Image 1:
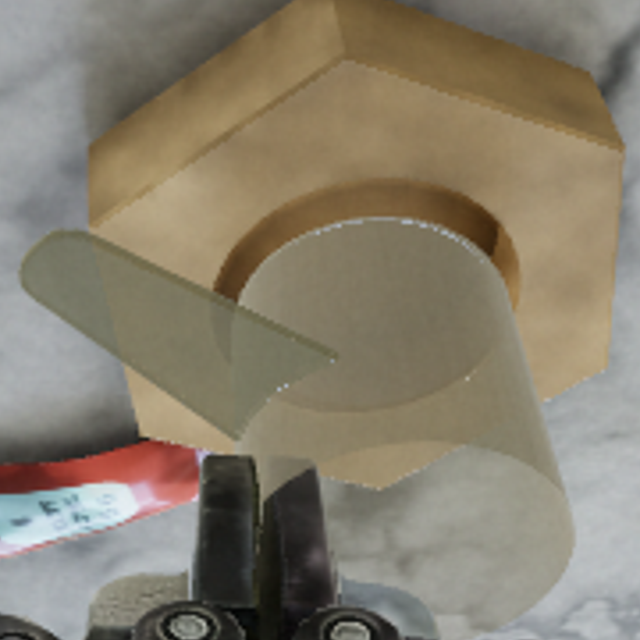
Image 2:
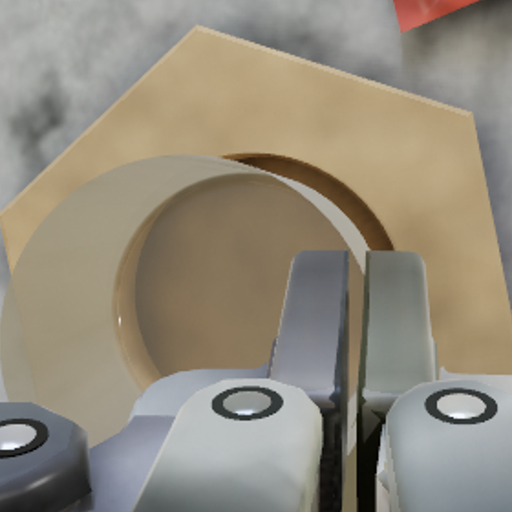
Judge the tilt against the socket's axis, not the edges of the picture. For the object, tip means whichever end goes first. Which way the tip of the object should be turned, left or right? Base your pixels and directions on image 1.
It should be turned to the left.

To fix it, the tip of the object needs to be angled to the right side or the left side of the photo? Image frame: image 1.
It needs to be angled to the left side.
